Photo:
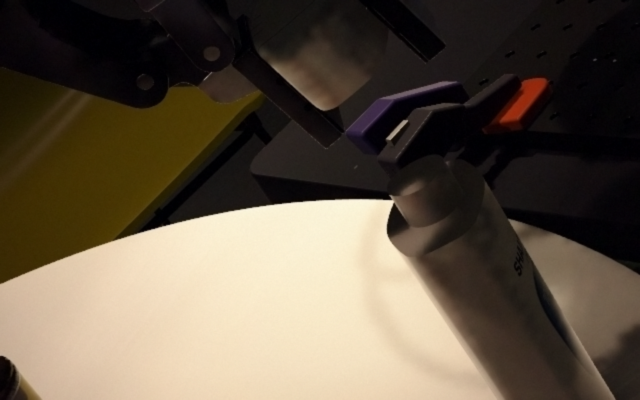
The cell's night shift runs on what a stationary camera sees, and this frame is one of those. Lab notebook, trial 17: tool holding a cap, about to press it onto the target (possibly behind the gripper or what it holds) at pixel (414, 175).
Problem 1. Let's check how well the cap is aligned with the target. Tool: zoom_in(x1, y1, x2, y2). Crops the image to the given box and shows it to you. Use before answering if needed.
zoom_in(210, 0, 560, 350)
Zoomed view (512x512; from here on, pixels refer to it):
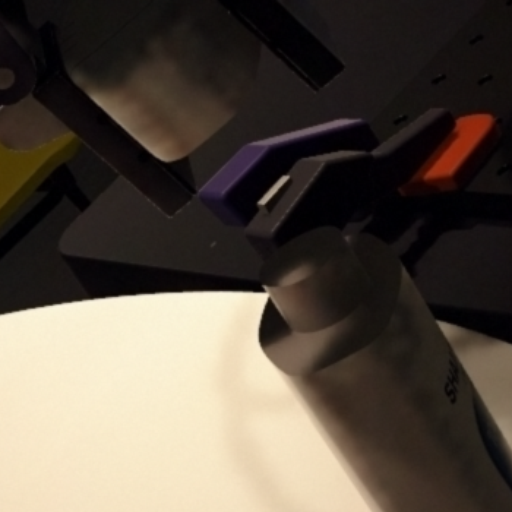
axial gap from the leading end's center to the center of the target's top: 42 mm
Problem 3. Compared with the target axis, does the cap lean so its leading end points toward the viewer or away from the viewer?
away
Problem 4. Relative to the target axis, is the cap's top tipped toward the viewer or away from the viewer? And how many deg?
5° toward
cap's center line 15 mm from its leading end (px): x=141, y=22
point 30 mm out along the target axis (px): x=220, y=132
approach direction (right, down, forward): [0.52, 0.75, 0.41]
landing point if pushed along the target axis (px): x=309, y=249
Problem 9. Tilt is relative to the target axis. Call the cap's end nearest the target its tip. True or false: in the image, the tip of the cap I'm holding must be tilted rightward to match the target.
False
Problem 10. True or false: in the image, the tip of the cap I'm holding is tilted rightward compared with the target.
True
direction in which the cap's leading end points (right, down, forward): [0.67, 0.57, 0.47]
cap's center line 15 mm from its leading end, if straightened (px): x=154, y=8
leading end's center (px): x=197, y=74
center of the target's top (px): x=299, y=256
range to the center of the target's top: 43.0 cm
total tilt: 14°
